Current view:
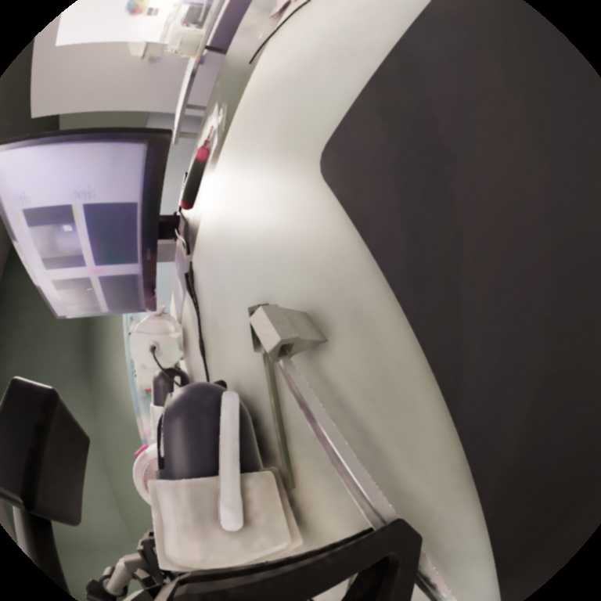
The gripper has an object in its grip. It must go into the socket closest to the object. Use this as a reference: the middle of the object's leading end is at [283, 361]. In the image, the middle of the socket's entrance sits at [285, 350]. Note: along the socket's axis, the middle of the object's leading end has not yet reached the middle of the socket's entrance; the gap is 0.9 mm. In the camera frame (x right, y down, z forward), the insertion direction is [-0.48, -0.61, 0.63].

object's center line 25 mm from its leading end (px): [306, 401]
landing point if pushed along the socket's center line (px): [282, 360]
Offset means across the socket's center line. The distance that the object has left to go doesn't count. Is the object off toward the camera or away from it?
away
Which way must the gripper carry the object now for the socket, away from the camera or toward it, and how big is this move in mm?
Toward the camera, 7 mm.
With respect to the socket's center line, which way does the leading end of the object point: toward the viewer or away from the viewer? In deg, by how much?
1 deg away
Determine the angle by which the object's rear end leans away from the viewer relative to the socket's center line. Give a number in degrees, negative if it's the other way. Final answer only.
-1
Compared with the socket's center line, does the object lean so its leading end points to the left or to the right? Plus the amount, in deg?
1 deg right
